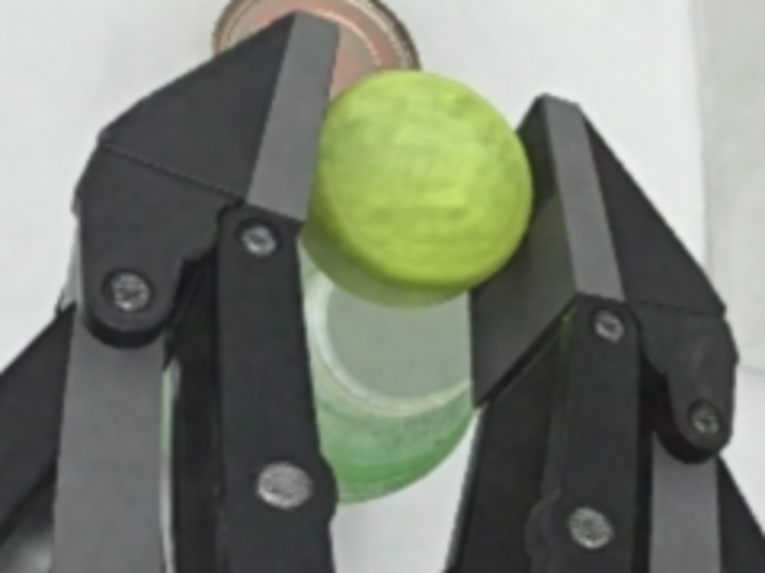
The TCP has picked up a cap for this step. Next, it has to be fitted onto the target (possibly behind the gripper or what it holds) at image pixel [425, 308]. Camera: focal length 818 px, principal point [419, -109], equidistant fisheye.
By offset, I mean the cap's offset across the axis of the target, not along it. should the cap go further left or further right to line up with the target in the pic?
further right
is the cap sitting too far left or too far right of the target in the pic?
too far left
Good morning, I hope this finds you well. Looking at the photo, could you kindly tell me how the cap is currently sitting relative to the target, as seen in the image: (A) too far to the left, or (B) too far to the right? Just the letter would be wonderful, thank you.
A
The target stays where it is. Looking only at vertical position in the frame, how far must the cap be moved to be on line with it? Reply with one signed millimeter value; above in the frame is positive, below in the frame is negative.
-10.2 mm
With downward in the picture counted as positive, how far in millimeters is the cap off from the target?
-10.2 mm
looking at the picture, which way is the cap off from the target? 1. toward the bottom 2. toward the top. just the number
2
